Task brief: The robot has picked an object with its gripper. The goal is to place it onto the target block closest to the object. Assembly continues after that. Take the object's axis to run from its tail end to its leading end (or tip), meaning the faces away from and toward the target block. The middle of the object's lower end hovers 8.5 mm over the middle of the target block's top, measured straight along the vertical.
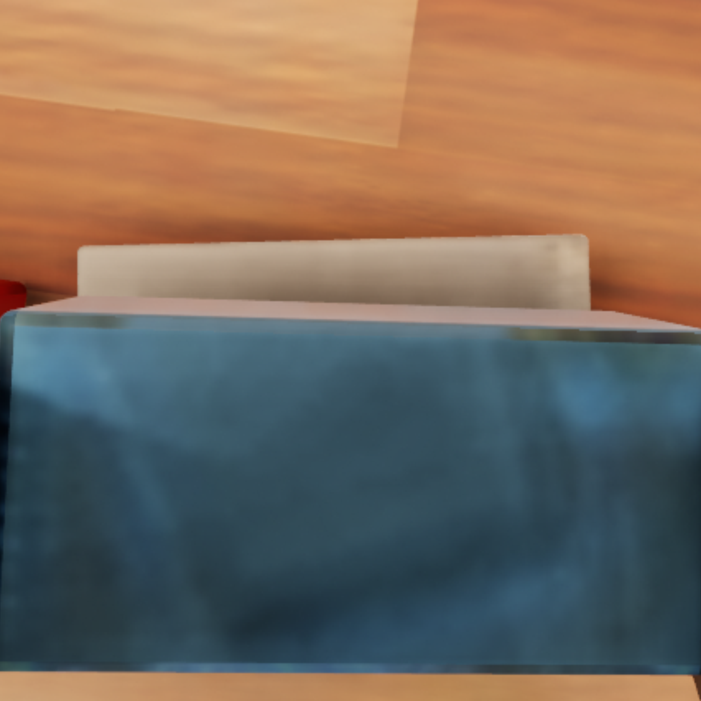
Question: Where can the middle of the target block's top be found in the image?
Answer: x=335, y=364

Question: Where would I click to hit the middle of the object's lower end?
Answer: x=347, y=434

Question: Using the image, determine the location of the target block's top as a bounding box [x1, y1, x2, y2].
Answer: [72, 231, 601, 499]

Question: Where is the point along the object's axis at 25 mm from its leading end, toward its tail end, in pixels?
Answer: x=359, y=486

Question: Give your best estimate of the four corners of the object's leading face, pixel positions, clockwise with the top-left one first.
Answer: x=75, y=294, x=618, y=310, x=613, y=570, x=62, y=563

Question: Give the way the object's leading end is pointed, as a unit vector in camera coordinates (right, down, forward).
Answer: [-0.07, 0.05, 1.00]

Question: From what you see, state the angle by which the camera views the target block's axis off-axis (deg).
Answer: 6.3°

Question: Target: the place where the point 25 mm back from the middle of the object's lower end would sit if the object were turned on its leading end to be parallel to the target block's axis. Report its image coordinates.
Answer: x=341, y=484

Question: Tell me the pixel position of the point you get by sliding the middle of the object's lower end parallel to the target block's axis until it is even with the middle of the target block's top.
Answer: x=348, y=421

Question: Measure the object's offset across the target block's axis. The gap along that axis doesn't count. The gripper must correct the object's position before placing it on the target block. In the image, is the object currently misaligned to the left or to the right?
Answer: To the right

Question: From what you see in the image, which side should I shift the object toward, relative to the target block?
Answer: The left

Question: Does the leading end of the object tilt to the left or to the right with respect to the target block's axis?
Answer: left

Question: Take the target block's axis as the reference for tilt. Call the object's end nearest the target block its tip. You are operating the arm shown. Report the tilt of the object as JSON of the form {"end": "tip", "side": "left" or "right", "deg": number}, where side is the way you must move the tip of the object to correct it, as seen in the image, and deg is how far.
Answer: {"end": "tip", "side": "right", "deg": 3.6}

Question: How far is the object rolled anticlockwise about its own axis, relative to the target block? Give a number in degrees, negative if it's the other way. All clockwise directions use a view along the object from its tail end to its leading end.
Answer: -3.2

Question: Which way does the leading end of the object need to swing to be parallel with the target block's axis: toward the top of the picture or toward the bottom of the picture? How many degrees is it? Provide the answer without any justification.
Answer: down, 0.3°

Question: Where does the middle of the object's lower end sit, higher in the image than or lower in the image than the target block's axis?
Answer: lower

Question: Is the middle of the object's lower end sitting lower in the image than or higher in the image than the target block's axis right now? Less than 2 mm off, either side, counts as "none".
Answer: lower
